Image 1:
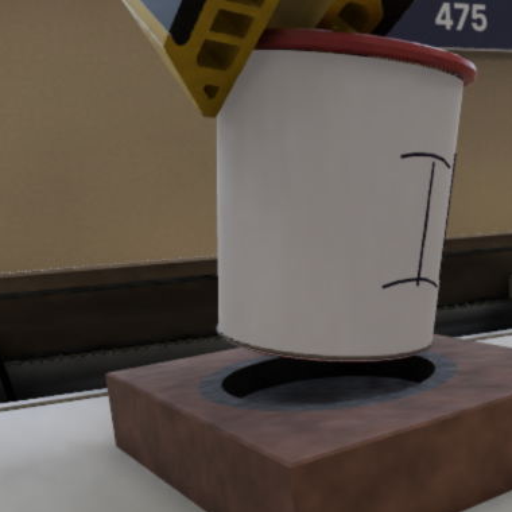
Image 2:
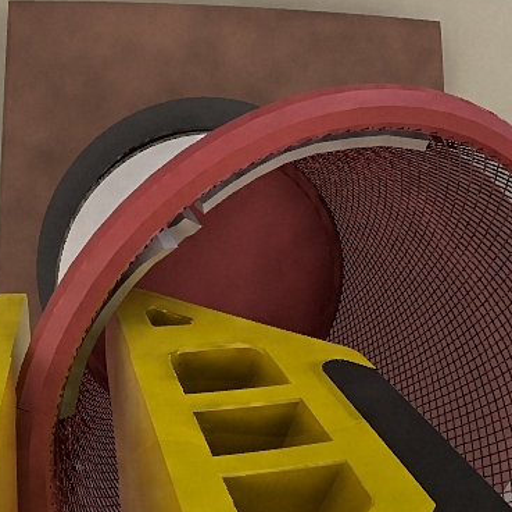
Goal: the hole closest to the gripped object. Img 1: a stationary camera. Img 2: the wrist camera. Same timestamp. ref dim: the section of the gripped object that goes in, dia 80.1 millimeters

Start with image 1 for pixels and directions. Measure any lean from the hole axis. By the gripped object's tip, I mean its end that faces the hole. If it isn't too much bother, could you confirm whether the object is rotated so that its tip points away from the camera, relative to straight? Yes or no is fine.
Yes
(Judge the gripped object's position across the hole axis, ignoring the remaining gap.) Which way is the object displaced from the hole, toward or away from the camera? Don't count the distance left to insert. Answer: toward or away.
toward
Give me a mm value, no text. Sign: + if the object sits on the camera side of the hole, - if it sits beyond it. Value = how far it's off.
3.4
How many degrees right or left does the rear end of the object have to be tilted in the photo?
8° left.
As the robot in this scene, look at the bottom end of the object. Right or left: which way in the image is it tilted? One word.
left
